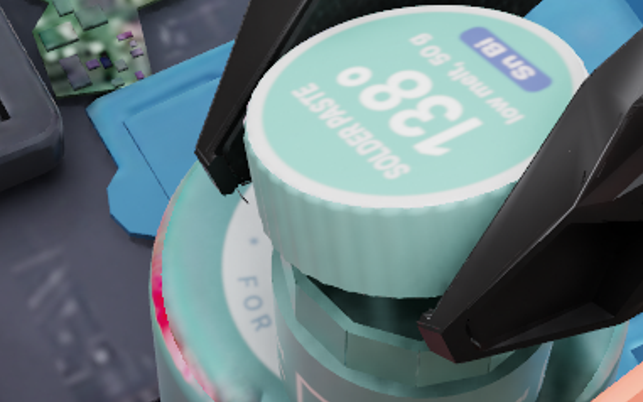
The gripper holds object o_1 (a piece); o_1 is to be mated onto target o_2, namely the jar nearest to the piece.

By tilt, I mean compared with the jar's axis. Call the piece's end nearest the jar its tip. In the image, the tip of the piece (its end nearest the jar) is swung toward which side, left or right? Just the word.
right
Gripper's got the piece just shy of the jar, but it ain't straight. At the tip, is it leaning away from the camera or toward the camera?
Toward
